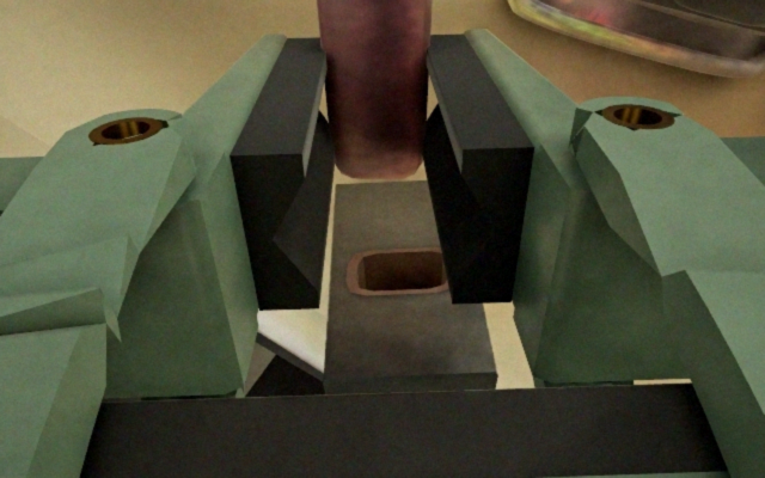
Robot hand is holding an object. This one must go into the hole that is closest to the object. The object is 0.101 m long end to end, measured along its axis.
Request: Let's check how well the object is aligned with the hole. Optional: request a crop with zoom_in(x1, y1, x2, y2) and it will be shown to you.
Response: zoom_in(170, 0, 610, 440)
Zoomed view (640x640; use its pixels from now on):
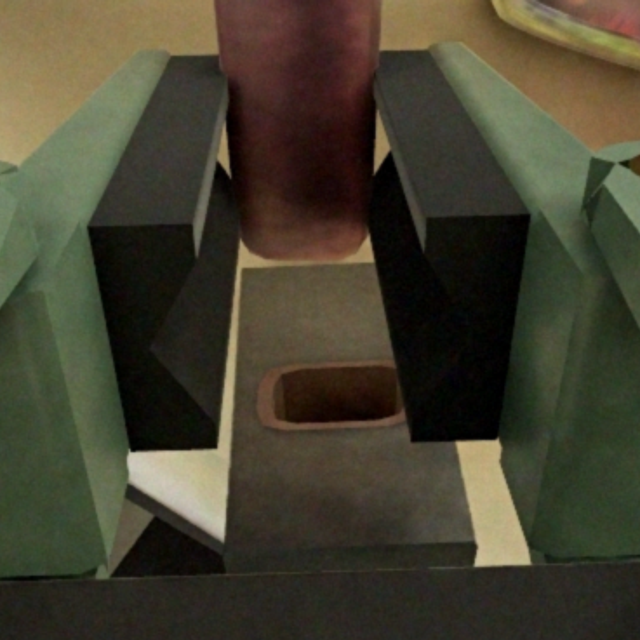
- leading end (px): (308, 250)
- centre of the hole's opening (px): (339, 393)
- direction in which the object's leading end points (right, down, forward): [0.02, 0.72, 0.70]
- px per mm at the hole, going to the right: 6.4
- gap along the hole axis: 24.0 mm
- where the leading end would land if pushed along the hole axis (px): (314, 370)

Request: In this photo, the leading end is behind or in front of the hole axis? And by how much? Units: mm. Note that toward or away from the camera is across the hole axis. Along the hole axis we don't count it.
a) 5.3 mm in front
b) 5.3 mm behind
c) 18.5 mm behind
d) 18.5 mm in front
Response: b

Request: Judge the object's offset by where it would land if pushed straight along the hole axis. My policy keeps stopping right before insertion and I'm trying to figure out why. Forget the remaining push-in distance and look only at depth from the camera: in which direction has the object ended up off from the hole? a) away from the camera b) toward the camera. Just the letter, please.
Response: a
